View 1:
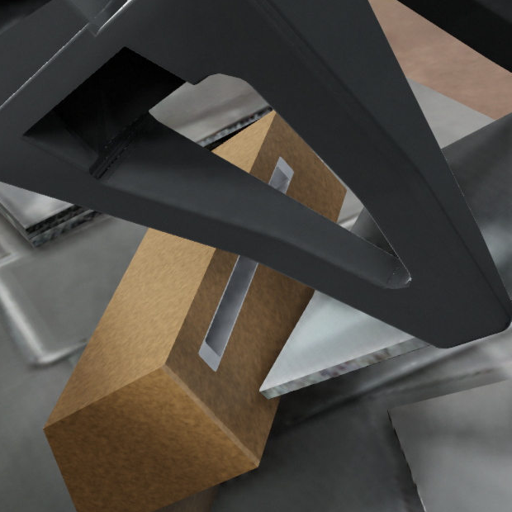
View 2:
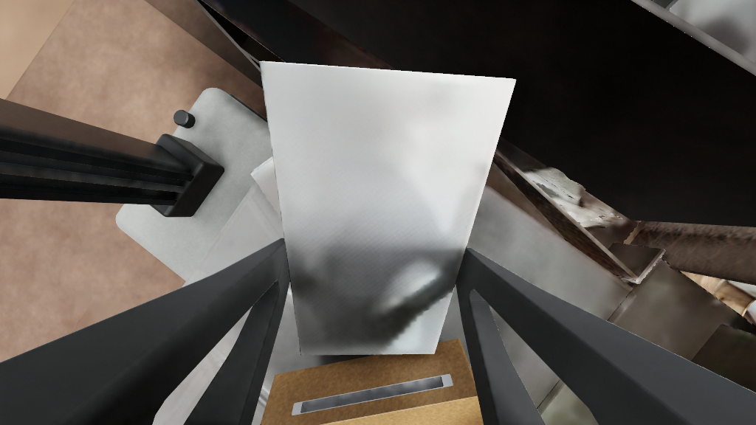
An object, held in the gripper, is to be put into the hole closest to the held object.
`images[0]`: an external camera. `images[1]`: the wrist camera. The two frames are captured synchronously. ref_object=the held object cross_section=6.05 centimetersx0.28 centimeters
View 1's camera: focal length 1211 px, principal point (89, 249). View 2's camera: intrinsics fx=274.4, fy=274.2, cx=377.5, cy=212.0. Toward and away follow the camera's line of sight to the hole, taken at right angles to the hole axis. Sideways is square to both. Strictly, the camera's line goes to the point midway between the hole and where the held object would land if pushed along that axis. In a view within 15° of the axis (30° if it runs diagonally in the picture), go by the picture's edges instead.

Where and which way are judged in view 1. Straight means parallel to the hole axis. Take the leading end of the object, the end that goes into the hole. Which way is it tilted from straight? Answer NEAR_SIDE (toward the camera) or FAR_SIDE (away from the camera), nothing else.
FAR_SIDE
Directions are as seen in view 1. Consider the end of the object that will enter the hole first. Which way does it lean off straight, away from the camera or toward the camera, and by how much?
Away from the camera, 17°
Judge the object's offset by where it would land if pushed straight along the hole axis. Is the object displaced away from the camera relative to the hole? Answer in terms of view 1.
Yes
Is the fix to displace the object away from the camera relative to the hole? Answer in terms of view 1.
No
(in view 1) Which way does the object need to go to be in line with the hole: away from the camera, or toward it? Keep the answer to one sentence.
It needs to go toward the camera.
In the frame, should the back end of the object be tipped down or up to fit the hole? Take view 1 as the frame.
up
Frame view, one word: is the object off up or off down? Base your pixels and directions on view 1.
down
